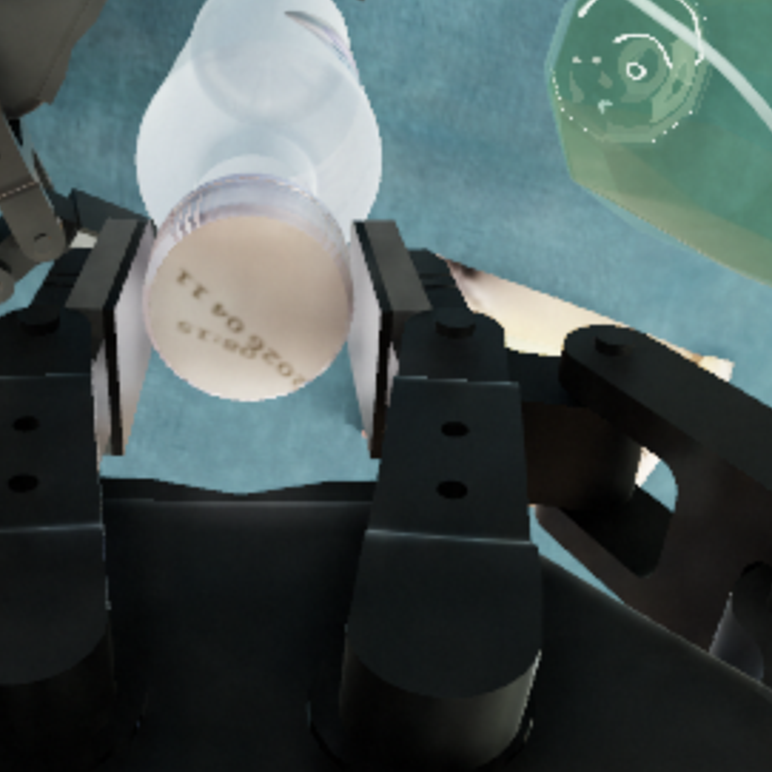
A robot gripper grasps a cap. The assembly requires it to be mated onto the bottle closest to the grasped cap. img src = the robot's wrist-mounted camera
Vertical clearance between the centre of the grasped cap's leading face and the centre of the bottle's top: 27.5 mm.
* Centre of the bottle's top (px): (252, 217)
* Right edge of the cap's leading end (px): (349, 275)
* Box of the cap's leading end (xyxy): [151, 172, 348, 359]
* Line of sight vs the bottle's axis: 19 degrees
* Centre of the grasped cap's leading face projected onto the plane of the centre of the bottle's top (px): (254, 214)

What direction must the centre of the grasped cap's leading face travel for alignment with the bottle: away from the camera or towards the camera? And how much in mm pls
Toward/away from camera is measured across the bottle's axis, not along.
0.6 mm away

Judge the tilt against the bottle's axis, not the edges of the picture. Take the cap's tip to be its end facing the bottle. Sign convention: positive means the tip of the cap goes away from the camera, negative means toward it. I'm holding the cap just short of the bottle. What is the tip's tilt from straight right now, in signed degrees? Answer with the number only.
4

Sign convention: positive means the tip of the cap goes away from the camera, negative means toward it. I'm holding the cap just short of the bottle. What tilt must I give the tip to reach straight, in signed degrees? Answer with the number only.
-4
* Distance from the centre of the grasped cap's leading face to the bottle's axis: 0.6 mm
